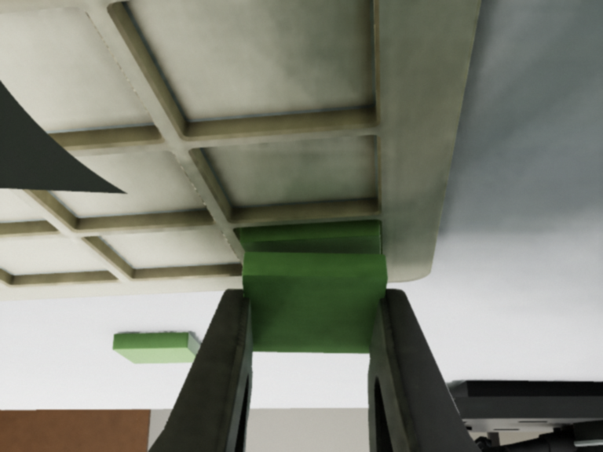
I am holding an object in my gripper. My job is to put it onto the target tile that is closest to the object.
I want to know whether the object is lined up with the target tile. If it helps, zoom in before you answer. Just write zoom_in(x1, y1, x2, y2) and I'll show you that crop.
zoom_in(220, 150, 470, 400)
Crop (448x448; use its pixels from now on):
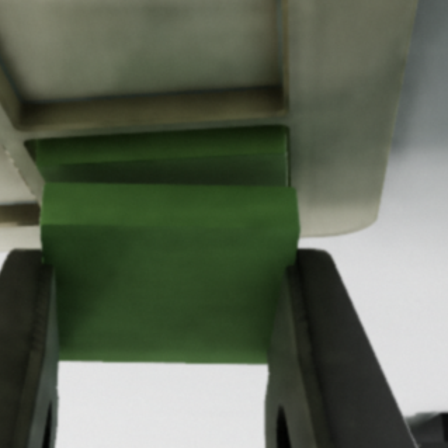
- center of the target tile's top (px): (172, 202)
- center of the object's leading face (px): (166, 258)
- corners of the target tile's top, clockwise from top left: (32, 166), (288, 152), (290, 232), (78, 242)
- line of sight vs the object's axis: 53.9°
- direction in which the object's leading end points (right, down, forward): [0.01, -0.74, 0.67]
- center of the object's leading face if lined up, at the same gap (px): (173, 258)
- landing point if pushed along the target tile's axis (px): (165, 202)
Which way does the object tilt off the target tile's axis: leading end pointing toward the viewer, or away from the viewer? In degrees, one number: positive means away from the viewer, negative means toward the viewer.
19.3
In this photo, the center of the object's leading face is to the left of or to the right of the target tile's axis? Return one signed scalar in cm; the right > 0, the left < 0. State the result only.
-0.08
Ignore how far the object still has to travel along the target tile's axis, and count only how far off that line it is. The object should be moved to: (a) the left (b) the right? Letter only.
b
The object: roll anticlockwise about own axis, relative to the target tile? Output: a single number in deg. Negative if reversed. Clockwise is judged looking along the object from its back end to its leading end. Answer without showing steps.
-8.2
